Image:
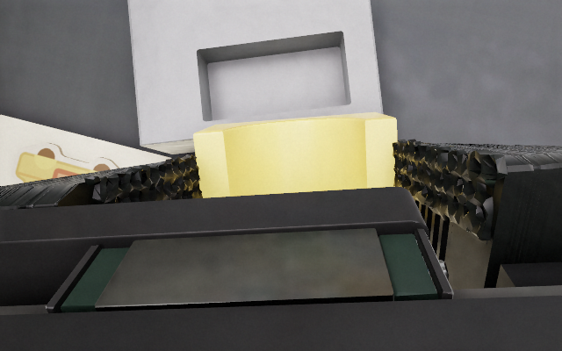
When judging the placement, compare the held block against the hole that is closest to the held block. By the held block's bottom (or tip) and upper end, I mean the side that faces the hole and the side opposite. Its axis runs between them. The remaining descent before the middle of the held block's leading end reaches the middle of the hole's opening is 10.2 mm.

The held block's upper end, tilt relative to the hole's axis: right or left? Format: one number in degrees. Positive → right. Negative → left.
1
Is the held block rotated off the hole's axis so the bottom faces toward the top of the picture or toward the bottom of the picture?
Up
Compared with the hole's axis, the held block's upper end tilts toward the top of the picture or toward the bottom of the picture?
Down
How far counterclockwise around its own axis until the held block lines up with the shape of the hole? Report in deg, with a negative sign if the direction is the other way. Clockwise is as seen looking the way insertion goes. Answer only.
2
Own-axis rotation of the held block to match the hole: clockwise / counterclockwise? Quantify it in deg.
Counterclockwise, 2°
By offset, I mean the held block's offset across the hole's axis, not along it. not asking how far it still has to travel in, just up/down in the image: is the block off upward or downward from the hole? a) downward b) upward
a
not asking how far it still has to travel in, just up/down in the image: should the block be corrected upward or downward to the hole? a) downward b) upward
b
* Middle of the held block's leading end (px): [297, 157]
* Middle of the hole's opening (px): [272, 76]
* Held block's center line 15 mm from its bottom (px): [296, 165]
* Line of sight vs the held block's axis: 10°
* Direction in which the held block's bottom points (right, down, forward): [0.05, -0.21, 0.98]
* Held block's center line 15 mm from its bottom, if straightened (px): [295, 154]
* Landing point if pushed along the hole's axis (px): [298, 160]
